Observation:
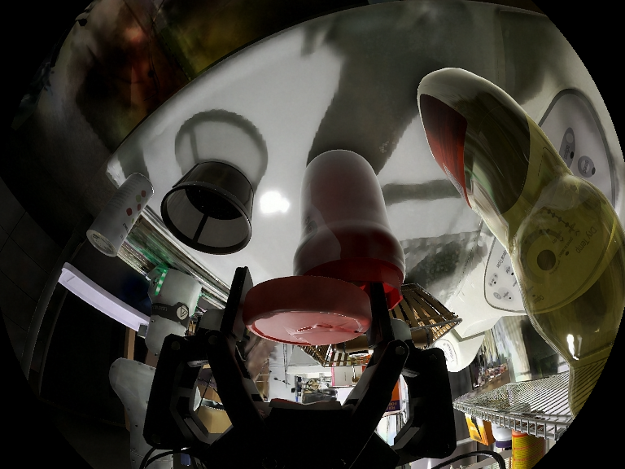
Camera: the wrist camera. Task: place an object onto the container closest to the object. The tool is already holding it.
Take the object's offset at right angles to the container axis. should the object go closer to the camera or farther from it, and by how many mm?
farther from the camera, 8.9 mm

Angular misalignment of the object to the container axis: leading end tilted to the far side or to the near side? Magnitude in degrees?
Far side, 1°

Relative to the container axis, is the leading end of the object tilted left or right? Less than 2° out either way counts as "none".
none

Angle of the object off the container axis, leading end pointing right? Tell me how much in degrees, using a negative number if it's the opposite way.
0
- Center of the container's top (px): [352, 305]
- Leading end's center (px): [307, 307]
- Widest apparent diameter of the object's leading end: 124 px
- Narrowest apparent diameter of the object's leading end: 51 px
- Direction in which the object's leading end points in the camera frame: [0.01, -0.74, 0.67]
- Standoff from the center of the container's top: 4.0 mm
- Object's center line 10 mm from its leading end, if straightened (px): [306, 325]
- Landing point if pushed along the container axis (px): [307, 300]
